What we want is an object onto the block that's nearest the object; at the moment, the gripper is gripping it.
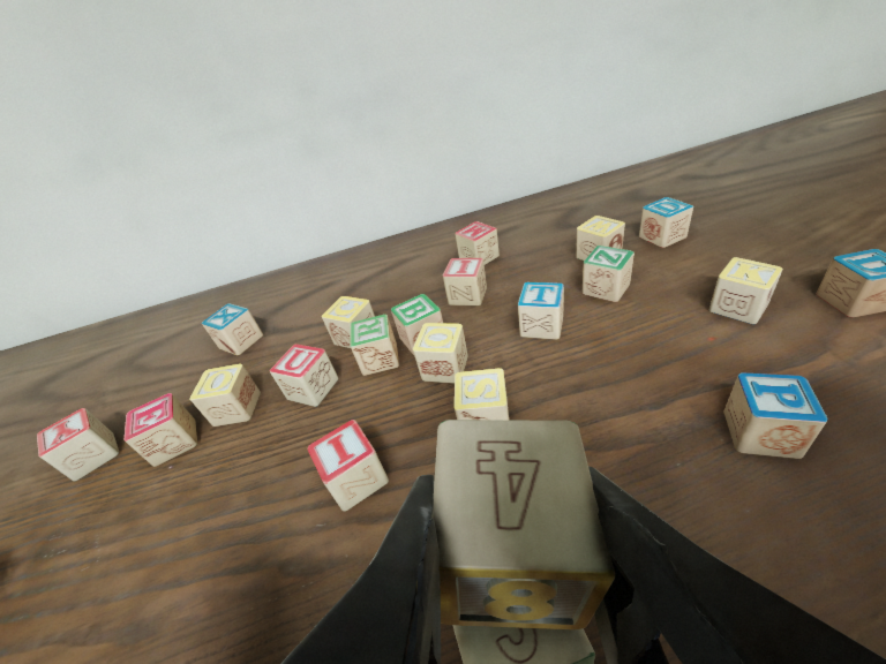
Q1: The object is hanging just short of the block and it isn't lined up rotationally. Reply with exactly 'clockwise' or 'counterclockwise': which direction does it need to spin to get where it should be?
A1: counterclockwise
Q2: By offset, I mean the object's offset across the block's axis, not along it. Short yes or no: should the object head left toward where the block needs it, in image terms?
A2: Yes
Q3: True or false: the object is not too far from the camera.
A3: False
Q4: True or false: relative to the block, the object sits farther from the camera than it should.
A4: True
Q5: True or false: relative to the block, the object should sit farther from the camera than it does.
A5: False
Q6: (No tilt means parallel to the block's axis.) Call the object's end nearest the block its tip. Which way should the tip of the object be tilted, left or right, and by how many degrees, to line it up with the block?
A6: Right, 7 degrees
